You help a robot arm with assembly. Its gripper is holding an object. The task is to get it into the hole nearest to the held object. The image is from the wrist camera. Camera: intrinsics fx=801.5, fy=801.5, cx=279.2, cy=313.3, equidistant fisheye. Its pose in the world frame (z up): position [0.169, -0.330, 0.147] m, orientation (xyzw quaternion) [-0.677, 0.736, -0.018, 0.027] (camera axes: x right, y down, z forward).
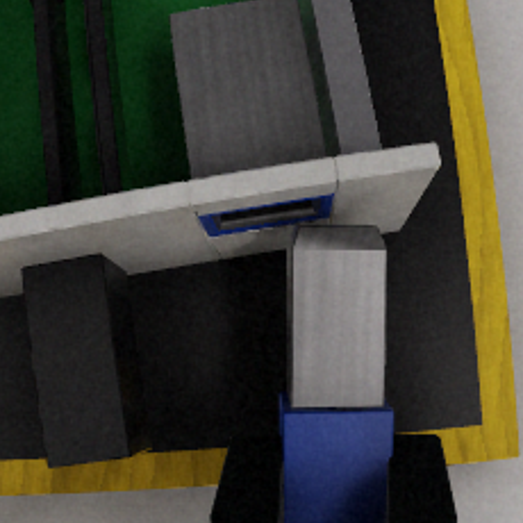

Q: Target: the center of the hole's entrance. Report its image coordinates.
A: (267, 217)
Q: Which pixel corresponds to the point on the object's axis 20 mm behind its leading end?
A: (334, 378)
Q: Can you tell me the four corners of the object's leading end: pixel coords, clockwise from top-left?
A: (290, 224), (372, 224), (382, 225), (294, 225)
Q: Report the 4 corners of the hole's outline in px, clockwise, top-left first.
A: (211, 216), (320, 199), (318, 217), (219, 233)
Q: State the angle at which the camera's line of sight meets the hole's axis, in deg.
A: 77
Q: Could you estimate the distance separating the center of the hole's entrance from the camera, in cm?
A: 10.4 cm
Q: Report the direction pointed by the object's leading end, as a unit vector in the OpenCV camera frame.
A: [0.00, -0.99, -0.13]
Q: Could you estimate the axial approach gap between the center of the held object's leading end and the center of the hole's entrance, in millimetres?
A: 3
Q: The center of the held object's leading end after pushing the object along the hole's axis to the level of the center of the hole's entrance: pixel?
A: (331, 206)
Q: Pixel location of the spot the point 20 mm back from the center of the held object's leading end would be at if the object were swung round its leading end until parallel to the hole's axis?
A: (361, 379)
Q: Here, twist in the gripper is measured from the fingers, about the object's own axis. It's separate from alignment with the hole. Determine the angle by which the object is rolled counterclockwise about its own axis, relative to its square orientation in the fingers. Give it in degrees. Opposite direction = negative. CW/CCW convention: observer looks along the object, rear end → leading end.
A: -7
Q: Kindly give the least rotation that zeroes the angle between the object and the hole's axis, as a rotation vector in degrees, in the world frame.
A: [-1, 13, 9]
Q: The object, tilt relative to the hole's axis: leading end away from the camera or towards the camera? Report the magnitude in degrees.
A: 13 degrees towards
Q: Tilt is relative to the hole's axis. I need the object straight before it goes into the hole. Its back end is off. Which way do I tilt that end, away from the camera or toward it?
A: Toward the camera.
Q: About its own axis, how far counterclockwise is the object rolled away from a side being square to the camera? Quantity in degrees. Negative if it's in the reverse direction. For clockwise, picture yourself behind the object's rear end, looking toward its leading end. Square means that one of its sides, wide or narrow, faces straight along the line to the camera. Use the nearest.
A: -7
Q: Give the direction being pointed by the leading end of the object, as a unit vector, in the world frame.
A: [0.98, -0.08, 0.19]
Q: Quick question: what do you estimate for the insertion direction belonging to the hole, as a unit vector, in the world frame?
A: [1.00, 0.08, -0.04]
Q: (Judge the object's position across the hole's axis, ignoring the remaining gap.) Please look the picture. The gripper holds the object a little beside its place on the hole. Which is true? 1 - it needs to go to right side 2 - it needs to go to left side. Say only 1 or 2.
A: 2
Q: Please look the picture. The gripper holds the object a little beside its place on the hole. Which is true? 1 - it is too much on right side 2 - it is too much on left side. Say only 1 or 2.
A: 1
